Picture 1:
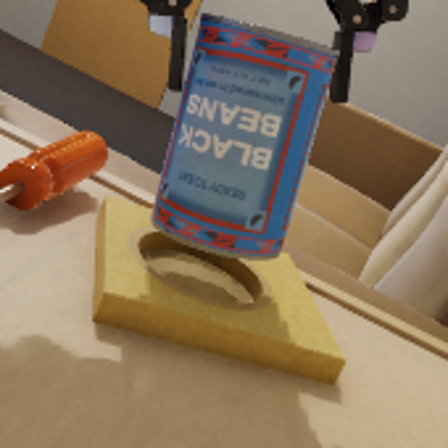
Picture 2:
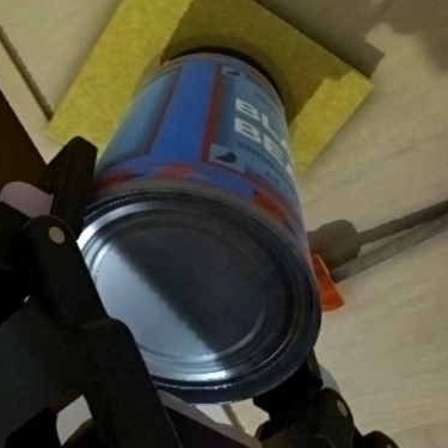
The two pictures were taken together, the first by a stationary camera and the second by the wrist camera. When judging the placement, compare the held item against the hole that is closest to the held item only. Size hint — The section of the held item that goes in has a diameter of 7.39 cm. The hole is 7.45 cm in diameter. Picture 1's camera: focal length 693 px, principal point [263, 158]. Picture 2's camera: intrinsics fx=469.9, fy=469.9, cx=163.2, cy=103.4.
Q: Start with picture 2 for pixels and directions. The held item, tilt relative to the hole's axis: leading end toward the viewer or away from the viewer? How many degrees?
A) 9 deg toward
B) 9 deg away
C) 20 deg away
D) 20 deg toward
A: A

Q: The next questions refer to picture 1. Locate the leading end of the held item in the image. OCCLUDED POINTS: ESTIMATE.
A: [215, 235]

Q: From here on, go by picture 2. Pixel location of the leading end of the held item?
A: [206, 126]

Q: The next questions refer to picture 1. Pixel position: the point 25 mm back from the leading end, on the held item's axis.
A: [227, 192]

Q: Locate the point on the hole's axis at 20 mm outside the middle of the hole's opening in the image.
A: [215, 234]

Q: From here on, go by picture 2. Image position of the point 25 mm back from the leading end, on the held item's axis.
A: [202, 150]

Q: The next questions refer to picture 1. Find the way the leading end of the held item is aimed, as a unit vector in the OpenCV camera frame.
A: [-0.26, 0.96, 0.13]

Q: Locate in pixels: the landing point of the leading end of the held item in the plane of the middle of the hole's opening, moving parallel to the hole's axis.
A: [202, 265]

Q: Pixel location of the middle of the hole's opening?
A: [201, 265]

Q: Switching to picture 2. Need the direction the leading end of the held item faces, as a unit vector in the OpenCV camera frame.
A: [0.16, -0.38, 0.91]

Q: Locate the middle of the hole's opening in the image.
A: [211, 117]

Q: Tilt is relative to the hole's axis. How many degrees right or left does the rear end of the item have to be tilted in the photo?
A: 5° left.

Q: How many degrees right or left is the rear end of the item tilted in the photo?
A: 5° right.

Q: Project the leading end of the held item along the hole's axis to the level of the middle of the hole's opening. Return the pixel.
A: [210, 116]

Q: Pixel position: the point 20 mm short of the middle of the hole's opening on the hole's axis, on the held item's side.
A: [207, 127]

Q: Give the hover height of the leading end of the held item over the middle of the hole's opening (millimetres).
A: 19.4

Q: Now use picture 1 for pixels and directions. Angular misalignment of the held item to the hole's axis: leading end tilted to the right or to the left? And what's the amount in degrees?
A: 9 deg right

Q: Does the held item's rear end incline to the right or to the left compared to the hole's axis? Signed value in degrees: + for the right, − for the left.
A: -9
